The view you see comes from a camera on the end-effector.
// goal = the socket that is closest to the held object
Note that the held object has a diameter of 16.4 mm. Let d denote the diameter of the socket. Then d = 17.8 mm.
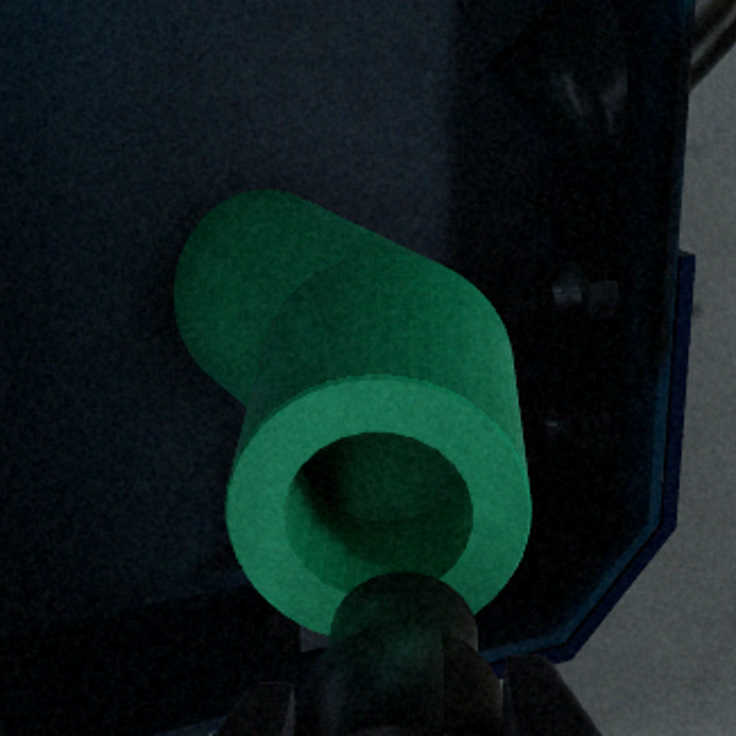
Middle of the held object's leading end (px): (403, 631)
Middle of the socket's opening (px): (378, 516)
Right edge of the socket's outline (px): (473, 520)
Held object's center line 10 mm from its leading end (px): (401, 701)
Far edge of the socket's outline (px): (375, 598)
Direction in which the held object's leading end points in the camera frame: [-0.03, -0.37, 0.93]
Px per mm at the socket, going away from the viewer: 9.3
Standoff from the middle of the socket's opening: 15.4 mm
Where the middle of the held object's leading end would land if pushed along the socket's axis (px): (406, 540)
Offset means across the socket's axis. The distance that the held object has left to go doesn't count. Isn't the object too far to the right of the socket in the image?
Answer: Yes
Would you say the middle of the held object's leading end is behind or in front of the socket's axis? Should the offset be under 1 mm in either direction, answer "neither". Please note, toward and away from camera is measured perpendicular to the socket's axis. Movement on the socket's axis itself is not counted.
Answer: Behind
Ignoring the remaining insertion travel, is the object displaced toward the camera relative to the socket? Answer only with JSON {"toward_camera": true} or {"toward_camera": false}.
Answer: {"toward_camera": false}
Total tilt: 1 deg
